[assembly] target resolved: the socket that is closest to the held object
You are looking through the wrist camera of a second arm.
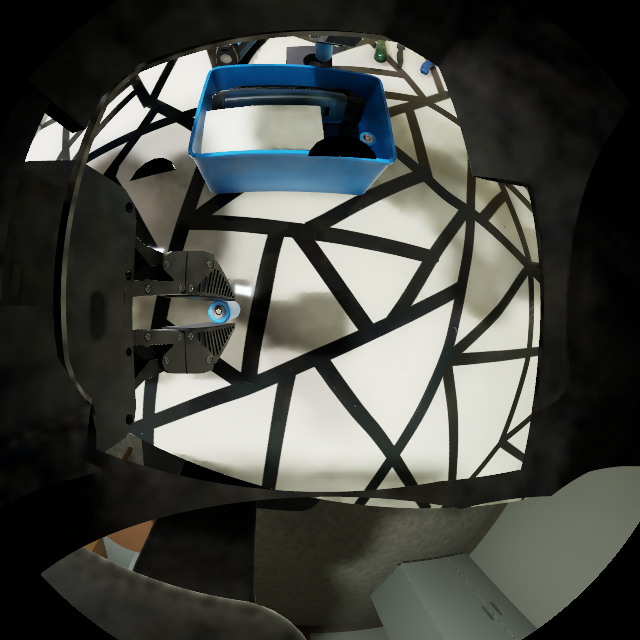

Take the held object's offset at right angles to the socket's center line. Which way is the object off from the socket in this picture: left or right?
right
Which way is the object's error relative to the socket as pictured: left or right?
Right
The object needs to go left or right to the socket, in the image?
Left
